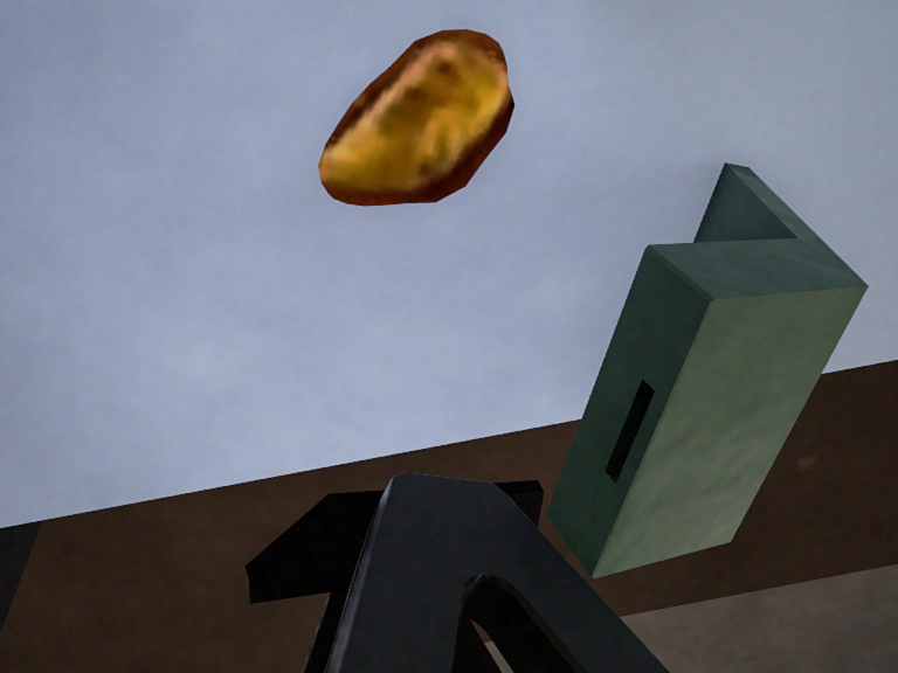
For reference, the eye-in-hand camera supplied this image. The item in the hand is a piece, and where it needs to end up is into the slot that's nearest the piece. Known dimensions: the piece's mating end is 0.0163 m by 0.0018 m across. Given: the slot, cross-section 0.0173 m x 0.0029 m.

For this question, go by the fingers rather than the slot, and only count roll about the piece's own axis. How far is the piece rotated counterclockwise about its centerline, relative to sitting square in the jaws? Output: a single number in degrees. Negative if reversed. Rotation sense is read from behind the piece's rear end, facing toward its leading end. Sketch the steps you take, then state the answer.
Across its leading end, its midline runs from (537, 508) to (543, 519)
Square in the fingers, that would run from (537, 508) to (543, 519)
So it's rolled about 0°
Answer: 0
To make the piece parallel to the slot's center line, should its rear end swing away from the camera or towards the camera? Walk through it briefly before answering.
If it were straight, the piece would be seen about 57° from end-on
It's seen about 60° from end-on
Its rear end leans 60 - 57 = 3° away from the camera, so its leading end points towards the camera
Answer: Towards
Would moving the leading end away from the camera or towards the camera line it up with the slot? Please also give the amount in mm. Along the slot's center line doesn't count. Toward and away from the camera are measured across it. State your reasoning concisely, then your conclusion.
Leading end at (540, 514), slot at (628, 432)
Gap along the axis ≈ 20.2 mm
Pushed straight in, it lands at (660, 487)
Its miss has a component of 19.0 px towards the camera
Scale that way ≈ 4.6 px/mm
Offset = 19.0 / 4.6 = 4.1 mm
Answer: Away, 4.1 mm
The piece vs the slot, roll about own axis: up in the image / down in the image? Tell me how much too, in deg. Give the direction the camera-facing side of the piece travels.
Down, 8°
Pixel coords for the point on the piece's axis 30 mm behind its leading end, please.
(313, 558)
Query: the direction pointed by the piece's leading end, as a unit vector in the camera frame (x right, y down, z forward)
[0.89, -0.08, 0.44]
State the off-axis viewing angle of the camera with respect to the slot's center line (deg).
51°
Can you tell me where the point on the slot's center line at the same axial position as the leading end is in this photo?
(510, 453)
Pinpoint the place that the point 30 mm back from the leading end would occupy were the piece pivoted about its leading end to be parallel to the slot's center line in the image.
(317, 562)
